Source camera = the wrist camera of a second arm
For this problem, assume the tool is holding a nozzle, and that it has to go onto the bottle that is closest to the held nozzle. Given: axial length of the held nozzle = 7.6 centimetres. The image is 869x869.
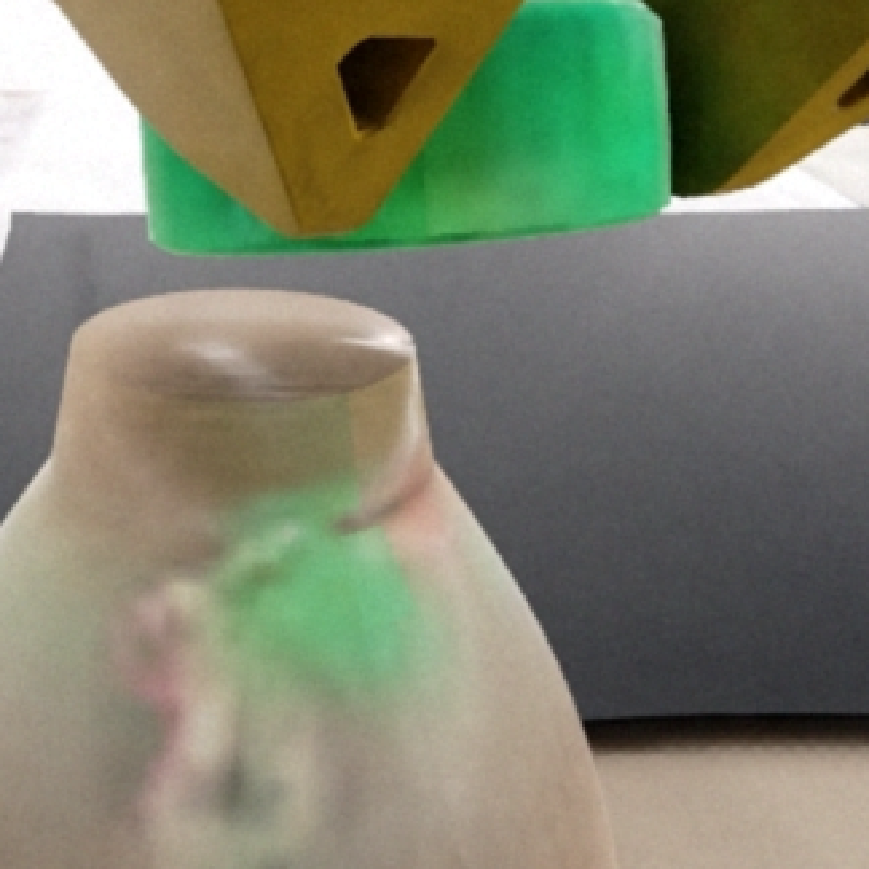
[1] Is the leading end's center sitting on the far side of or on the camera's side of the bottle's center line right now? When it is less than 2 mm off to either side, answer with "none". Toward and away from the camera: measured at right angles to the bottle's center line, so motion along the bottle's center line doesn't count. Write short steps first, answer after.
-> Leading end at (407, 231), bottle at (243, 340)
Gap along the axis ≈ 10.9 mm
Pushed straight on, it lands at (398, 396)
Its miss has a component of 51.8 px towards the camera
Scale that way ≈ 5.09 px/mm
Offset = 51.8 / 5.09 = 10.2 mm
Answer: Camera's side
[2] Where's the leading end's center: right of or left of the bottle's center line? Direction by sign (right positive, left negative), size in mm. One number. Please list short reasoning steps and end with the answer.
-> Leading end at (407, 231), bottle at (243, 340)
Gap along the axis ≈ 10.9 mm
Pushed straight on, it lands at (398, 396)
Its miss has a component of 156.5 px right
Scale that way ≈ 14.8 px/mm
Offset = 156.5 / 14.8 = 10.6 mm
Answer: +10.6
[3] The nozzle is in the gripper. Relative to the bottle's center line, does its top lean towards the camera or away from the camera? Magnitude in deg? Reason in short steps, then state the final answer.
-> If it were straight, the nozzle would be seen about 75° from end-on
It's seen about 86° from end-on
Its top leans 86 - 75 = 11° away from the camera, so its leading end points towards the camera
Answer: Away, 11 degrees
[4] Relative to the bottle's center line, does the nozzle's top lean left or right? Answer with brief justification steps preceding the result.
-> Leading end at (407, 231)
10 mm back along its center line: (397, 62)
If it were straight, that would be at (415, 64)
The difference has a component of 16.5 px left
At about 16.71 px/mm, that's 16.5 / 16.71 = 1.0 mm
Its top leans asin(1.0 / 10) = 6° that way, so its leading end points right
Answer: Left
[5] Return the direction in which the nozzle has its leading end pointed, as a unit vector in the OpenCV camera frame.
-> [0.07, 0.96, 0.27]
